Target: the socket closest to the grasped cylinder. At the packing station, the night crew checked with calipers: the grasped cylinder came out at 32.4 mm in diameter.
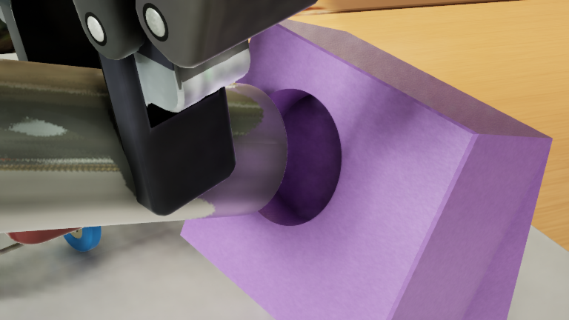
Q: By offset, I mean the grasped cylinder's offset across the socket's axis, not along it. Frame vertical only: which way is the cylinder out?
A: Toward the top
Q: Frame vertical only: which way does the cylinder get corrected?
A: Toward the bottom
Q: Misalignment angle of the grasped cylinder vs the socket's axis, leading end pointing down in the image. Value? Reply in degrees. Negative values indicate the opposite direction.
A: -0.2
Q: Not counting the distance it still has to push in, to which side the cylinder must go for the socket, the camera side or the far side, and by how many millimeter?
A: To the camera side, 7.2 mm.
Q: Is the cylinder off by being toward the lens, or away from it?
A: Away from the lens, 7.2 mm.
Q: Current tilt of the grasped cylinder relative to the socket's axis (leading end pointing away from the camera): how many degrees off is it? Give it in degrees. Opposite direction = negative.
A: -0.5
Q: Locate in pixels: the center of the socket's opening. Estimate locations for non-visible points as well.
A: (287, 157)
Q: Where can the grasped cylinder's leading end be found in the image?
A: (240, 149)
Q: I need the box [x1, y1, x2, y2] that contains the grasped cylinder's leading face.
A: [196, 83, 289, 215]
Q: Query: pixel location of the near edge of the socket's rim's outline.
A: (341, 158)
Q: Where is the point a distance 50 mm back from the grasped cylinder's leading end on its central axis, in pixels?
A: (61, 146)
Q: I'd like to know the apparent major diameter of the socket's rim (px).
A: 137 px
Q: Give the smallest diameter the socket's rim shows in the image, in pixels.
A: 103 px
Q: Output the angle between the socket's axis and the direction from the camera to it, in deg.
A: 41.4 deg
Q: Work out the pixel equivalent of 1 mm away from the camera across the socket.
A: 3.0
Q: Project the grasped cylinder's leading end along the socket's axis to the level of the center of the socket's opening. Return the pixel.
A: (266, 150)
